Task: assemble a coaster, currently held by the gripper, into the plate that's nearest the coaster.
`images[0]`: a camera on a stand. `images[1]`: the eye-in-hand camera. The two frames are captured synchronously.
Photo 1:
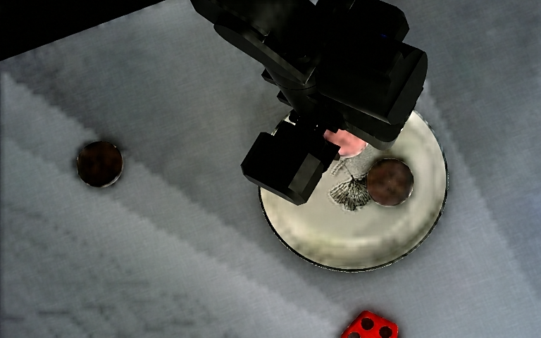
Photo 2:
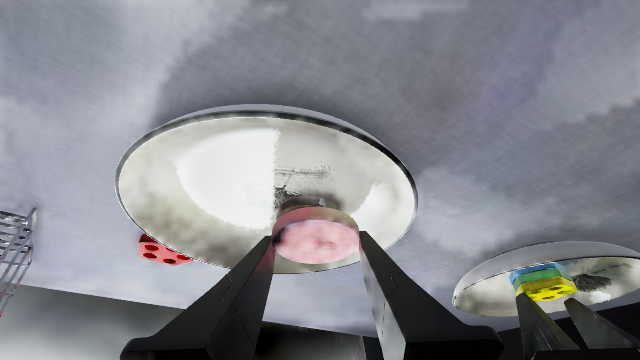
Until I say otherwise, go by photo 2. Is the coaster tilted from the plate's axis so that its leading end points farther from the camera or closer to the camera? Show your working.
Leading end at (315, 231)
10 mm back along its center line: (315, 248)
If it were straight, that would be at (315, 248)
The difference has a component of 0.6 px closer to the camera
At about 0.88 px/mm, that's 0.6 / 0.88 = 0.7 mm
Its back end leans asin(0.7 / 10) = 4° that way, so its leading end points farther from the camera
=> farther
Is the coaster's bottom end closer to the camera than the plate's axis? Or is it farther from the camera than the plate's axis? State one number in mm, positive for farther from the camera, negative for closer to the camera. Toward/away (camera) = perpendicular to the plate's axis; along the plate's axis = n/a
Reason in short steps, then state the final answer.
Photo 2: leading end at (315, 231), plate at (273, 221)
Photo 1: leading end at (345, 134), plate at (352, 178)
Let g be the gap along the axis, d the offset away from photo 2's camera, and s the offset to the right in photo 2
s ≈ 24.4 mm
In photo 2 it looks 3.5 mm out along the axis: 0.87 g + 0.5 d - 0.03 s = 3.5
In photo 1 it looks -6.1 mm across the axis (right is positive): 0.77 d + 0.63 s = -6.1
Solving: g = 20.9 mm, d = -27.9 mm
=> -27.9
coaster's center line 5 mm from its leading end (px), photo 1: (345, 133)
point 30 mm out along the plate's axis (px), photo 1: (352, 171)
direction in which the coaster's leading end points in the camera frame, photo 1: [0.13, 0.26, 0.96]
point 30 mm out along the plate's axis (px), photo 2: (269, 267)
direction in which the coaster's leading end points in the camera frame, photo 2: [-0.01, -0.75, 0.66]
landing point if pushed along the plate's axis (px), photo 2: (315, 198)
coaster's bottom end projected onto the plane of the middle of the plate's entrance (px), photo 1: (345, 140)
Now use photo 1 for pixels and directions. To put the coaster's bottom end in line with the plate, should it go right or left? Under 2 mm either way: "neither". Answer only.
right
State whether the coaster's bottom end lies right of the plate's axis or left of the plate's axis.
left
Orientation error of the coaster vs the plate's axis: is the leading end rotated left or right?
right
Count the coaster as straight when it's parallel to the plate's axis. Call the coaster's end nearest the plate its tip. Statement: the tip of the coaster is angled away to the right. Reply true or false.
true
